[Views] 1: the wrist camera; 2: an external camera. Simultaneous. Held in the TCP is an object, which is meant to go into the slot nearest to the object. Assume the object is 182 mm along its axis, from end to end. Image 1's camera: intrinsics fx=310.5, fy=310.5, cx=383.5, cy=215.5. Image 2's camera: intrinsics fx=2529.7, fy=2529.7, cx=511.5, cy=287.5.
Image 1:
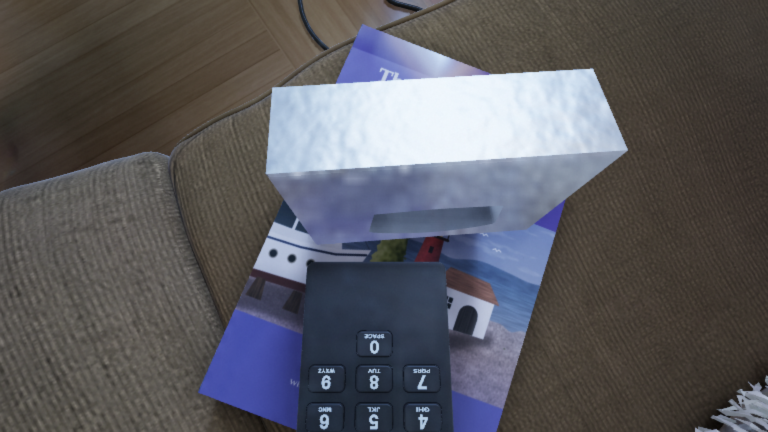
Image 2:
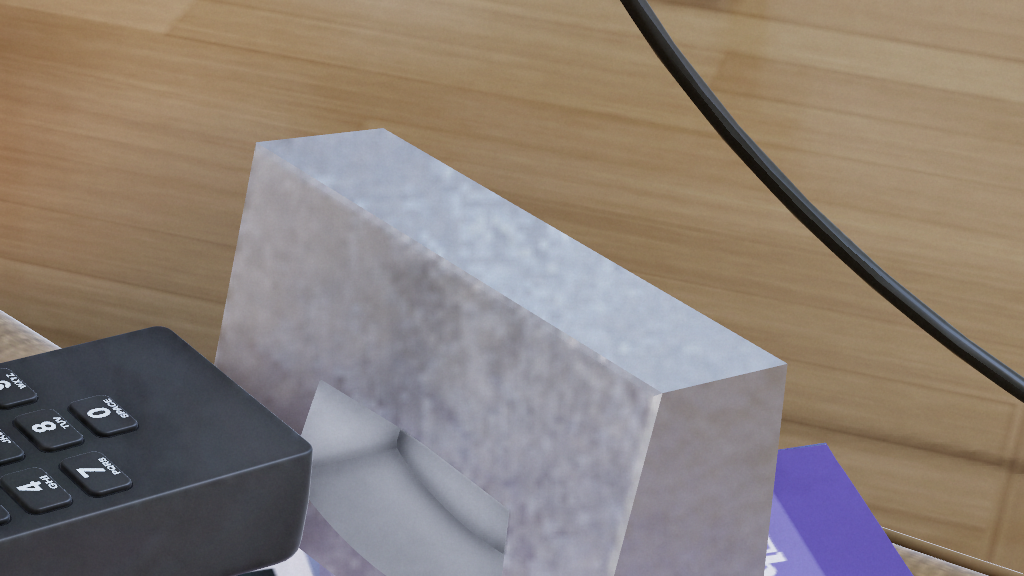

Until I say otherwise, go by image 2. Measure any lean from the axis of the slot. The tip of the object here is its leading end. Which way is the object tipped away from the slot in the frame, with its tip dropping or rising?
rising
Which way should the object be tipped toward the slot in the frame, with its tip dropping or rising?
dropping
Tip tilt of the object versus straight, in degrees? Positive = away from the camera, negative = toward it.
-7°
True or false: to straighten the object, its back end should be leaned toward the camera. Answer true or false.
true
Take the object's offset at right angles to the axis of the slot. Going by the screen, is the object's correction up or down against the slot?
The correction is down on the screen.
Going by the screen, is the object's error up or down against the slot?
The error is up on the screen.
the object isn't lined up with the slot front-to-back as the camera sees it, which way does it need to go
forward, toward the camera
